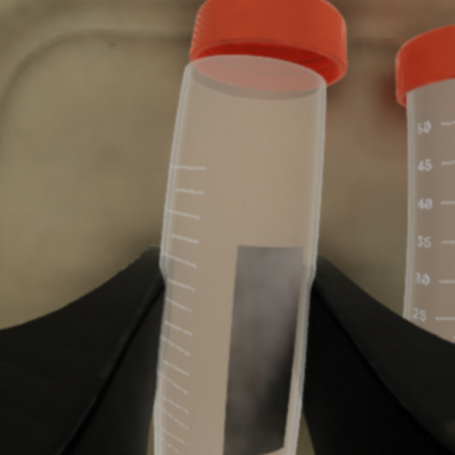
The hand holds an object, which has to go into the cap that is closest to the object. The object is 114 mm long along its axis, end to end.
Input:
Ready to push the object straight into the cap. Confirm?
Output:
Not yet. Move the object 2.4 mm right and 3.3 mm farther from the camera. Then guide it straight in.
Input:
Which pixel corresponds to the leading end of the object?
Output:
(255, 82)
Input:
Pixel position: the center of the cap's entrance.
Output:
(267, 70)
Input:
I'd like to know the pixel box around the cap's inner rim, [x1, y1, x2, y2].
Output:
[195, 42, 339, 90]
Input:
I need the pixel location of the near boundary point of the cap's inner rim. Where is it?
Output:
(271, 42)
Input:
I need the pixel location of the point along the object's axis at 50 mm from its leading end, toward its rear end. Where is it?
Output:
(233, 322)
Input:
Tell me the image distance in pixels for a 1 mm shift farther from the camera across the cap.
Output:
1.4
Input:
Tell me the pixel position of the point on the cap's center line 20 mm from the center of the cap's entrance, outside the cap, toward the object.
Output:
(260, 160)
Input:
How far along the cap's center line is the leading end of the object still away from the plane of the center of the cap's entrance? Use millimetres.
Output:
3.9 mm
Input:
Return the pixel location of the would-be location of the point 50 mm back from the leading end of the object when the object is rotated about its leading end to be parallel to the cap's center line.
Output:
(236, 320)
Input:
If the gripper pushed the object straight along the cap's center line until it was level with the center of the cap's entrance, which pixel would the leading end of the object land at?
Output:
(256, 64)
